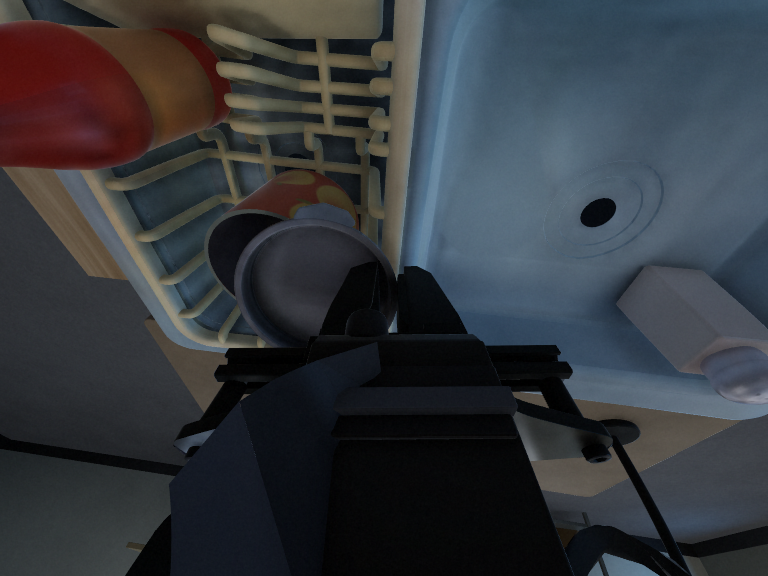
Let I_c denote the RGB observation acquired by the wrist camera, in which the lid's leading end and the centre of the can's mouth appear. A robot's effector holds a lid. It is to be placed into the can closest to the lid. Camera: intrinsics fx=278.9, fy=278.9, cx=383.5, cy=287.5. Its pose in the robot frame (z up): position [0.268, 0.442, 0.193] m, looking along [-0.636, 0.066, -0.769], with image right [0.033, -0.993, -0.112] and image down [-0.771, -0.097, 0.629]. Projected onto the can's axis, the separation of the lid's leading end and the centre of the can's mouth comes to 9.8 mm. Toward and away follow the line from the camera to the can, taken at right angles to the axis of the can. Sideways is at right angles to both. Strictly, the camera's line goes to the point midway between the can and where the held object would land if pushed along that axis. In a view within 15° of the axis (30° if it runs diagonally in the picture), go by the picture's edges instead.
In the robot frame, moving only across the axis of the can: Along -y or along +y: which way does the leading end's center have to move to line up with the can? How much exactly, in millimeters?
+y, 26 mm
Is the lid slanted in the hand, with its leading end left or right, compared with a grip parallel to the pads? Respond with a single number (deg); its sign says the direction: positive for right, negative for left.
-2
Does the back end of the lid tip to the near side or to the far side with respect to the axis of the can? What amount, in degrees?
Near side, 15 degrees
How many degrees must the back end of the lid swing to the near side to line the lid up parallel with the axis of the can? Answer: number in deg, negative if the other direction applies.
-15
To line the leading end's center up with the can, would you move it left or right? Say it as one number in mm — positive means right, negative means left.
-21
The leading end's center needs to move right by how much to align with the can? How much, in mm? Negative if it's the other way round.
-21
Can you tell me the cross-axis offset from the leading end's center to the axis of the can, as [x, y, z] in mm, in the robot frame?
[-1.5, 25.9, 0.0]
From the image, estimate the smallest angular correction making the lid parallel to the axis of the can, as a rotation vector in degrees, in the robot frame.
[-8, -13, 0]
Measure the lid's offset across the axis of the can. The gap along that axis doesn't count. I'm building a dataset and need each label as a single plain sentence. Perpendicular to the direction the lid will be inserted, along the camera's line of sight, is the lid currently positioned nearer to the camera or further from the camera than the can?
It is positioned nearer to the camera.
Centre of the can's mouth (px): (273, 273)
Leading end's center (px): (321, 289)
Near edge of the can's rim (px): (296, 225)
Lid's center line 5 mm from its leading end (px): (319, 294)
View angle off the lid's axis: 28 degrees
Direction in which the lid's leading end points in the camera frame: [-0.03, -0.44, 0.90]
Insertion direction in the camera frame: [0.11, -0.63, 0.77]
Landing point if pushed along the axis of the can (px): (327, 275)
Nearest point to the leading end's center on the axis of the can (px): (264, 286)
